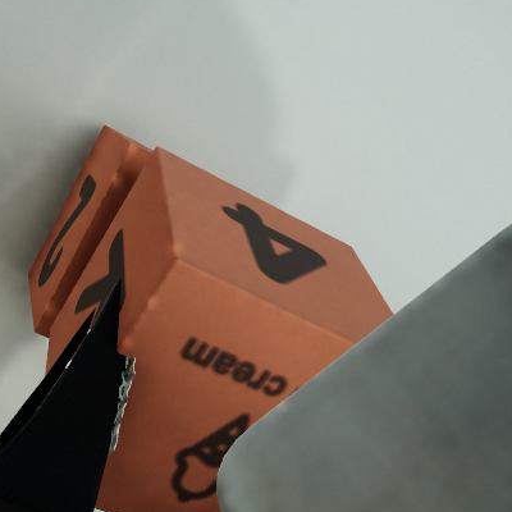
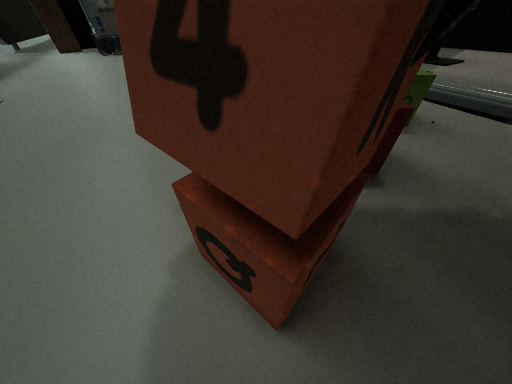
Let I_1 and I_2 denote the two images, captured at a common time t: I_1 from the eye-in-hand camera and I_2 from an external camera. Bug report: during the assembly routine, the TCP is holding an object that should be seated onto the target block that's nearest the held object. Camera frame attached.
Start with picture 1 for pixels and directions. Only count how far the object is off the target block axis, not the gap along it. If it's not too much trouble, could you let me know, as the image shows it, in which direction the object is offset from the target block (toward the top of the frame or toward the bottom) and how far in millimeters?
Toward the top of the frame, 2.3 mm
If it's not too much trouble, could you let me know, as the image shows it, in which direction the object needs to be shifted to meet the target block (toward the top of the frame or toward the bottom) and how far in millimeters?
Toward the bottom of the frame, 2.3 mm
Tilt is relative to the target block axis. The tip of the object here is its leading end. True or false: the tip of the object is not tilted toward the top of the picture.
False
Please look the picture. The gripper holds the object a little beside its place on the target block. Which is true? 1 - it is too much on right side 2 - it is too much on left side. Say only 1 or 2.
1
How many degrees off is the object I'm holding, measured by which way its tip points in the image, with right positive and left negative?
7°
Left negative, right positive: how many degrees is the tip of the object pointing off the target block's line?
7°
